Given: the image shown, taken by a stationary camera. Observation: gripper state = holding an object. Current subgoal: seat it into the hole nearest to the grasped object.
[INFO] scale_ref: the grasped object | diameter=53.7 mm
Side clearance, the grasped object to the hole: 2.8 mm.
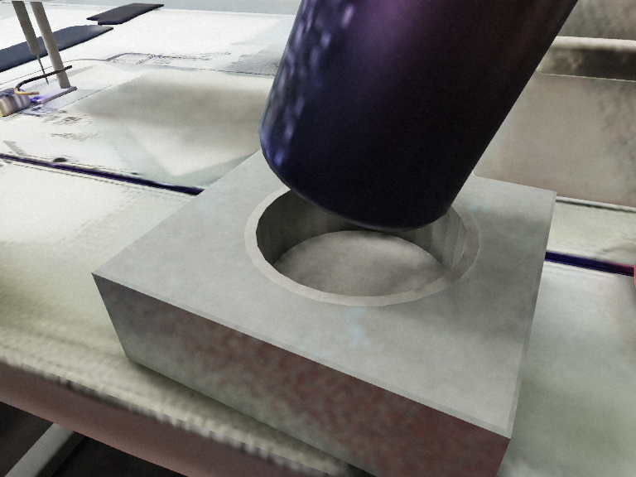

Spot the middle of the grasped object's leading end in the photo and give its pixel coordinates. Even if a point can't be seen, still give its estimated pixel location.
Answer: (352, 168)
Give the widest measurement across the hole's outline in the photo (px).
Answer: 211
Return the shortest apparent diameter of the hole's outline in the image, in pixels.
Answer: 121
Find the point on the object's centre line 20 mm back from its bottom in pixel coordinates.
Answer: (384, 100)
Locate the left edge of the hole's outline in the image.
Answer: (257, 222)
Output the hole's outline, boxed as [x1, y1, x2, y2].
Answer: [256, 175, 466, 296]
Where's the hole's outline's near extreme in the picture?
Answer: (358, 296)
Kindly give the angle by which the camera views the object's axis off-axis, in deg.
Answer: 63
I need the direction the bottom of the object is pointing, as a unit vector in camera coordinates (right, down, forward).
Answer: [-0.35, 0.72, 0.60]
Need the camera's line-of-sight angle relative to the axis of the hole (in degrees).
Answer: 56
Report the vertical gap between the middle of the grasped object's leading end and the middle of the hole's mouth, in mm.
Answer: 18
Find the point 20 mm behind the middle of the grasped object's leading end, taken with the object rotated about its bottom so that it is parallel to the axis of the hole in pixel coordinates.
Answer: (353, 93)
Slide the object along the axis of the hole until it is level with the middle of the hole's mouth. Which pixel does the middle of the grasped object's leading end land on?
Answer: (351, 223)
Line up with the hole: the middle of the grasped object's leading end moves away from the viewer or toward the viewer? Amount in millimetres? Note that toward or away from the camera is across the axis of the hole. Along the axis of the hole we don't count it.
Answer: 1 mm toward
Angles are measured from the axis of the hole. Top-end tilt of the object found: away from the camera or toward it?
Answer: The top end is tilted 2° toward the camera.
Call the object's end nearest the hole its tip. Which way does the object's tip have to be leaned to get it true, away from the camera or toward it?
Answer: Toward
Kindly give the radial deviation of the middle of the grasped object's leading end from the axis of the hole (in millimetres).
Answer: 3
